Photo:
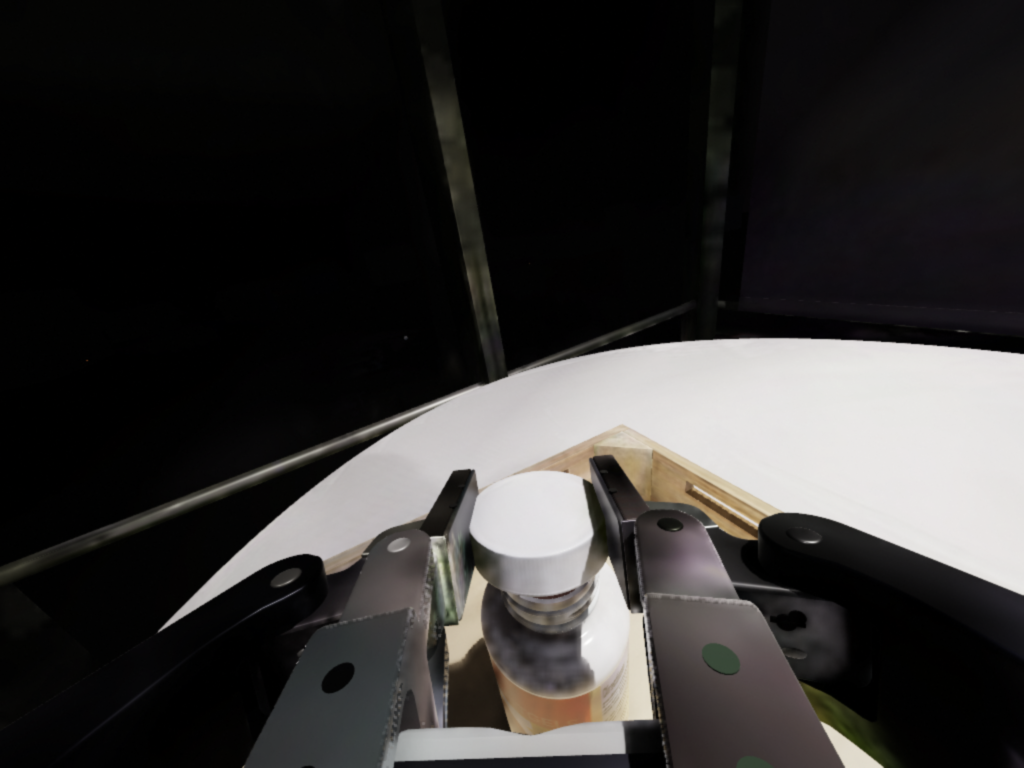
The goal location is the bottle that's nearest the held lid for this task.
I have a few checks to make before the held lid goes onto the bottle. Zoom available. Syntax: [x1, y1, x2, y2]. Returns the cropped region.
[300, 368, 700, 768]
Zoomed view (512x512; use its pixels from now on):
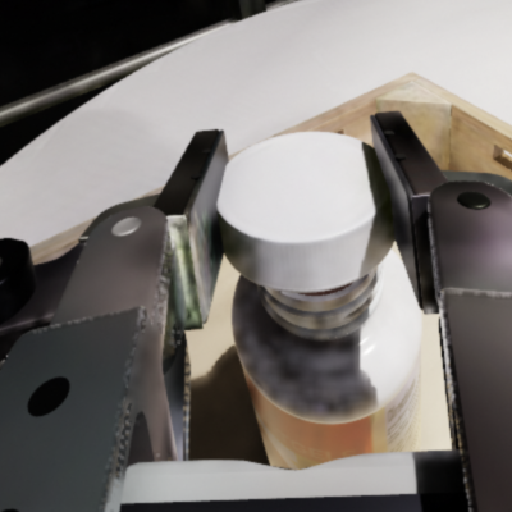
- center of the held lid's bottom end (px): [307, 219]
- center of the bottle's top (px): [314, 239]
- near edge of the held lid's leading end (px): [317, 293]
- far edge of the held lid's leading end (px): [300, 169]
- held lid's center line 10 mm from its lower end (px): [301, 181]
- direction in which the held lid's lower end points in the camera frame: [0.13, 0.96, 0.24]
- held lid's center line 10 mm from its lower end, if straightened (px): [302, 186]
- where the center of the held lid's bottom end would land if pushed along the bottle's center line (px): [316, 284]
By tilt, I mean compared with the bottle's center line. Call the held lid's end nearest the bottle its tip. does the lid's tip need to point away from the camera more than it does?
yes
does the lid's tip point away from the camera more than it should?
no
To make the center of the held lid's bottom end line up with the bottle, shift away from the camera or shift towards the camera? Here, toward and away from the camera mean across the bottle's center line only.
away
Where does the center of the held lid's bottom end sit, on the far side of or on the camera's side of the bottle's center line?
camera's side
